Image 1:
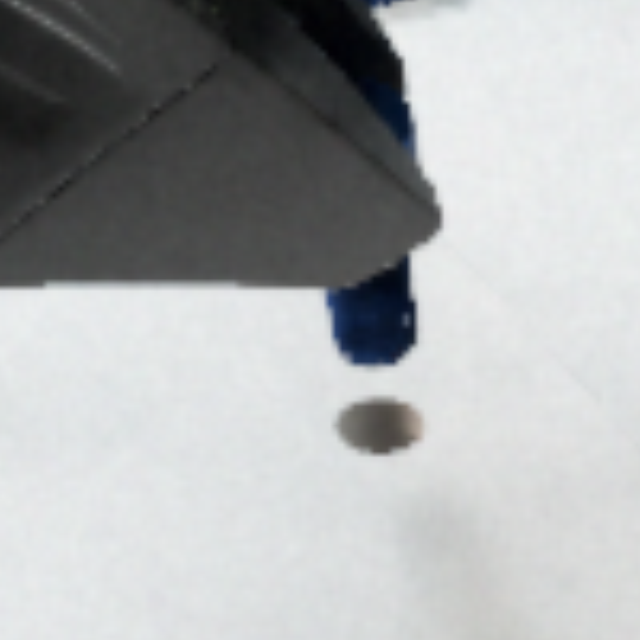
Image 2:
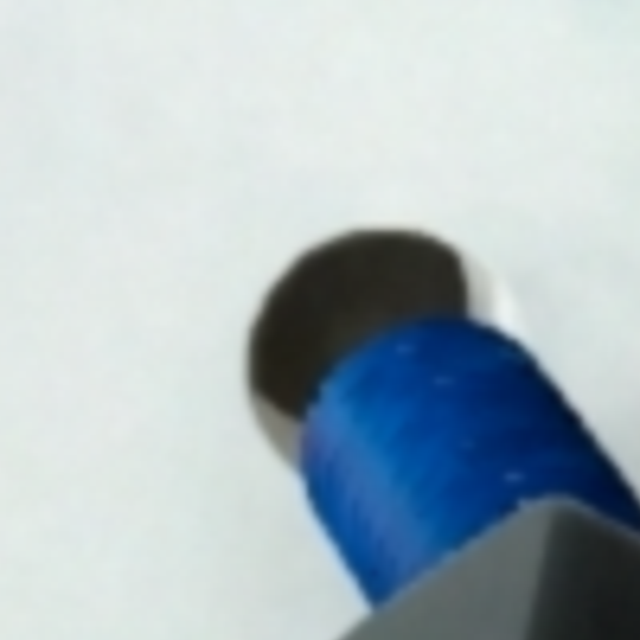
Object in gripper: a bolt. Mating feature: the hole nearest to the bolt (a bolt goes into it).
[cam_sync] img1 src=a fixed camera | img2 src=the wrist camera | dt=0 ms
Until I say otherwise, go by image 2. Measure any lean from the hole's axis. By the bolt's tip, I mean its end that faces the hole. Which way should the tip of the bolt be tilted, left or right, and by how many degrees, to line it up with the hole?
Right, 10.1 degrees
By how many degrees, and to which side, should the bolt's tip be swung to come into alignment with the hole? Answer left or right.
10.1 degrees, right
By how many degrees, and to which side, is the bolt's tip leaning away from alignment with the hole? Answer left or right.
10.1 degrees, left
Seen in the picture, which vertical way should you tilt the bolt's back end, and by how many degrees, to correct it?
Up, 15.8°
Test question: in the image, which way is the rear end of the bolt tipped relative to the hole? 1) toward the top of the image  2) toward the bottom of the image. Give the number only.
2
